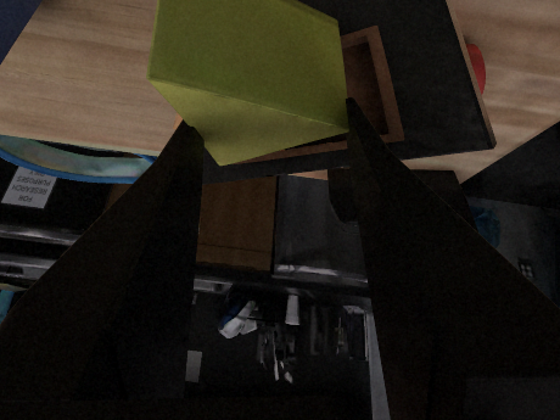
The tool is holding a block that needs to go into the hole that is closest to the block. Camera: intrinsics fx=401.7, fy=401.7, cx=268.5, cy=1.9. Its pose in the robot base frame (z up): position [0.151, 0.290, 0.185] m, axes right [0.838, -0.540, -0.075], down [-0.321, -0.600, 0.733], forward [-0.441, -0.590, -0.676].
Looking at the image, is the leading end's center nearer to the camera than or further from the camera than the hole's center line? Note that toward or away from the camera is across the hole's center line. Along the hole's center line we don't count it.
nearer
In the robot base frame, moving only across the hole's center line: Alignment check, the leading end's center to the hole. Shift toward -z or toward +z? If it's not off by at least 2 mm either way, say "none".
none
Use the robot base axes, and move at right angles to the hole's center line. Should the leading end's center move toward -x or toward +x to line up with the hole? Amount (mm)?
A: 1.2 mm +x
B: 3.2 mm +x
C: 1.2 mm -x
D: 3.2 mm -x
D
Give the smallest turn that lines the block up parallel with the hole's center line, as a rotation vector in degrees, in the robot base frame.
[14, 7, -14]
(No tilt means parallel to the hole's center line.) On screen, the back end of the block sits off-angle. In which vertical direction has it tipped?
Up
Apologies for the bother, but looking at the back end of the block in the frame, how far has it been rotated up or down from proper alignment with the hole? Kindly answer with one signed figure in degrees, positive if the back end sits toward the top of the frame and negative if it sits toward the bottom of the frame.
+10°
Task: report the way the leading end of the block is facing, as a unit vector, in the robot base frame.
[0.27, -0.94, -0.20]
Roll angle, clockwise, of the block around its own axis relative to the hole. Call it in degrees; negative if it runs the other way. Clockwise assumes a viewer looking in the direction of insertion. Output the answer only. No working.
-3
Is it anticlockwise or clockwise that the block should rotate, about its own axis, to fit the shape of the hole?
clockwise
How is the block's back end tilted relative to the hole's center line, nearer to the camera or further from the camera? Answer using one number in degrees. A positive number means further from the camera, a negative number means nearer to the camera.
19
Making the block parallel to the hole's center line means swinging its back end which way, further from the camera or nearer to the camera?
nearer
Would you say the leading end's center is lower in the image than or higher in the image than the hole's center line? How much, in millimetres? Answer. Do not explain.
lower, 0.2 mm
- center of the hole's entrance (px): [300, 99]
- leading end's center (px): [276, 99]
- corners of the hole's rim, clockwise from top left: [230, 73], [366, 35], [390, 133], [240, 157]
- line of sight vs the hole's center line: 27°
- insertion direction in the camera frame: [0.52, 0.21, 0.83]
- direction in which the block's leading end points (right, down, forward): [0.75, 0.33, 0.57]
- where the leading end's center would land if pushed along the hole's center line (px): [306, 100]
